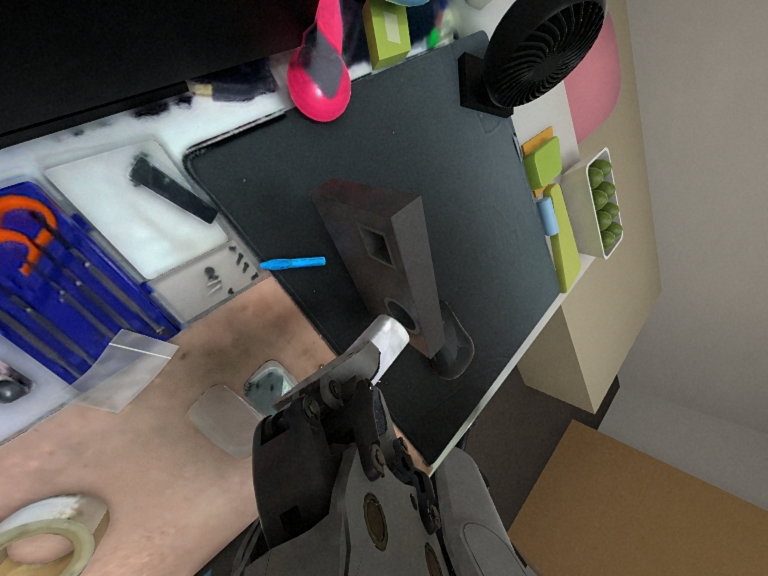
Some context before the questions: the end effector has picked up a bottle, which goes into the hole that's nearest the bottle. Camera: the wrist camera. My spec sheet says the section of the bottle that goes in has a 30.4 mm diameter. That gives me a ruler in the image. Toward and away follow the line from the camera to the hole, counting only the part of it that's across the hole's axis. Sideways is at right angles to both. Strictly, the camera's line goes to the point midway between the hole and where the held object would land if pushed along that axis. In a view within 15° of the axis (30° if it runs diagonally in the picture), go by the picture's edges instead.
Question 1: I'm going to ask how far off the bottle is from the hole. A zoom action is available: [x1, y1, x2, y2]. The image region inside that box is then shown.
[360, 270, 460, 370]
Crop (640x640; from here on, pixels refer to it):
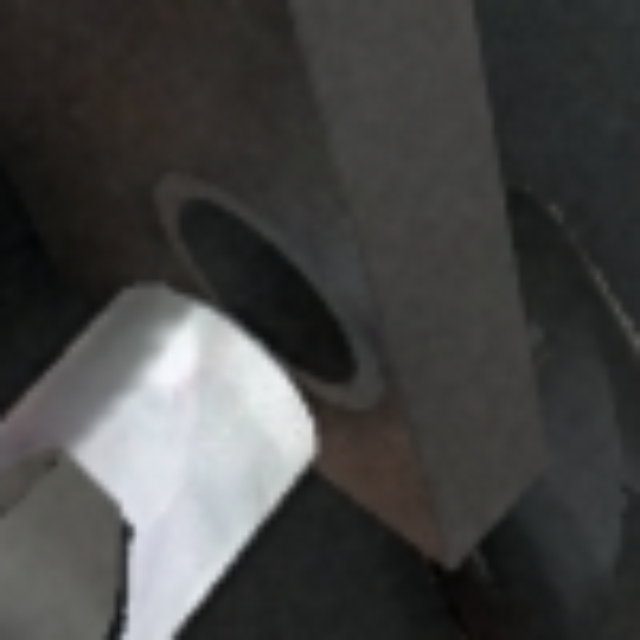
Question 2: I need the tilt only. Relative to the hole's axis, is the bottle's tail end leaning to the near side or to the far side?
near side
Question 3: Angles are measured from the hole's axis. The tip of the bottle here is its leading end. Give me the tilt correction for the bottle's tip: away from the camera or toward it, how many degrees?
Toward the camera, 8°
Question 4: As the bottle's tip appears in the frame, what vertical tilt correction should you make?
Tip tilted down
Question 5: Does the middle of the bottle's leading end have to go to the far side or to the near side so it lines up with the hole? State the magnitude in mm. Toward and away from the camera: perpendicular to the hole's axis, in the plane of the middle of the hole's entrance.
Hard to tell from this view: probably between 5.0 mm to the near side and 7.0 mm to the far side. A closer look or another angle would help.
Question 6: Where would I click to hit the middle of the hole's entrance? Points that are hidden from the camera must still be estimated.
[263, 293]
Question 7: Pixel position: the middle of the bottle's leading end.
[223, 362]
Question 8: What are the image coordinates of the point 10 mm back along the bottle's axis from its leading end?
[173, 419]
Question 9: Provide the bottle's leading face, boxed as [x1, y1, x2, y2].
[135, 277, 317, 444]
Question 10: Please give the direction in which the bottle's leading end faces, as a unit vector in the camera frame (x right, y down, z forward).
[0.63, -0.62, 0.47]
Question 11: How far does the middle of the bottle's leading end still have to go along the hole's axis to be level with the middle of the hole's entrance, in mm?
11.4 mm
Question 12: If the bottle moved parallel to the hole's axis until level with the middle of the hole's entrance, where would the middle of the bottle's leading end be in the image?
[286, 301]
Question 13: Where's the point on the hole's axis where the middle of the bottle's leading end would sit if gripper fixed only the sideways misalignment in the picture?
[202, 352]
